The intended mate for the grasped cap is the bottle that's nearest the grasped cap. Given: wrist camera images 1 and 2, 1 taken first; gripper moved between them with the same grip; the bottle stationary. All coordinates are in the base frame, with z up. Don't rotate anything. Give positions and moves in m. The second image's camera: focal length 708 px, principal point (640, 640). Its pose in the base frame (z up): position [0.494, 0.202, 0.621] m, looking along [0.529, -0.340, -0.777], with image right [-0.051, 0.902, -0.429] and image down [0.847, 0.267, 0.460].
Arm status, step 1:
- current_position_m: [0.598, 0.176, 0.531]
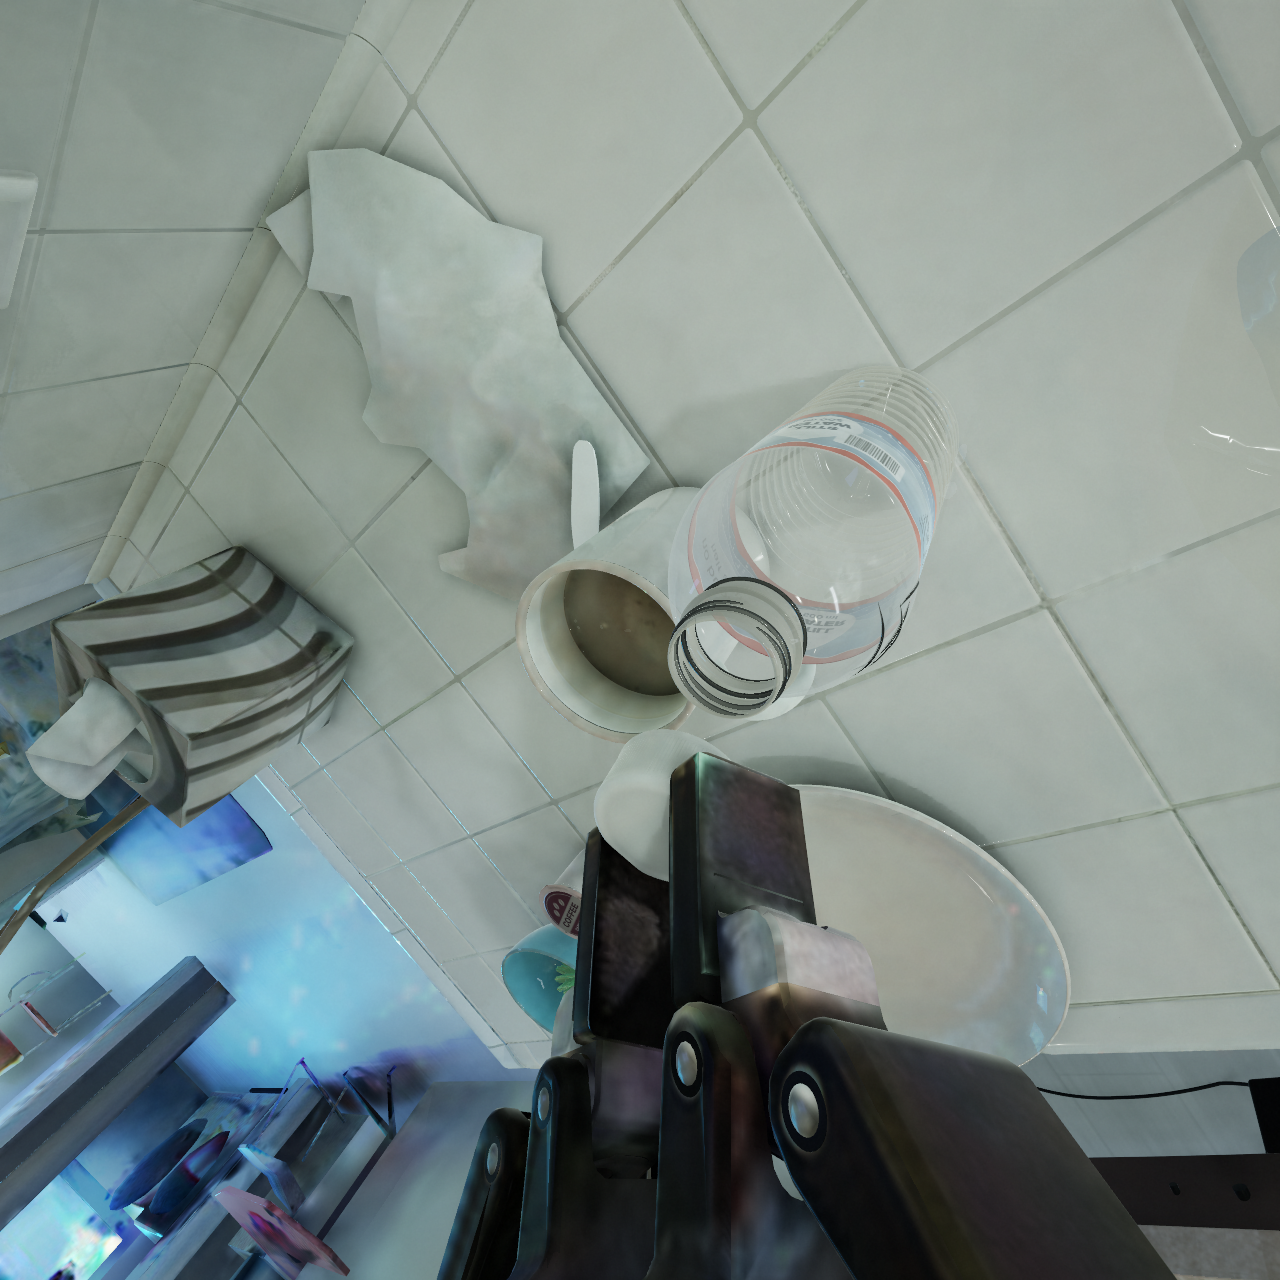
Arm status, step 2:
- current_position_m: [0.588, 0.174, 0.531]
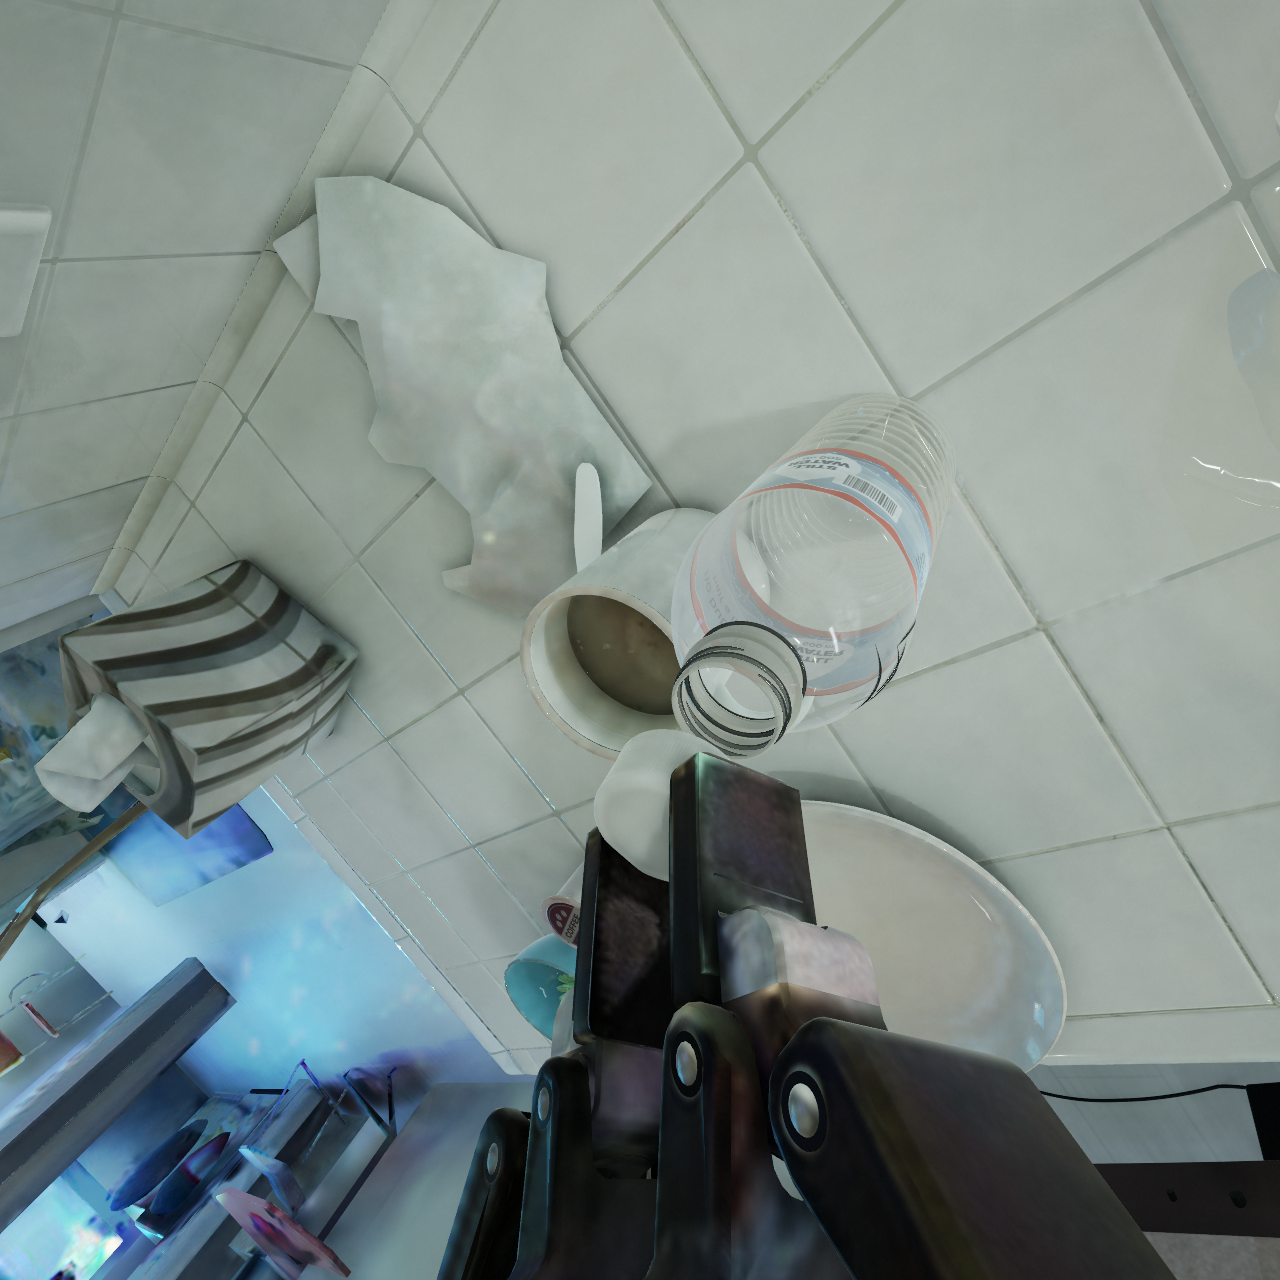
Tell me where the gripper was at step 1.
[0.598, 0.176, 0.531]
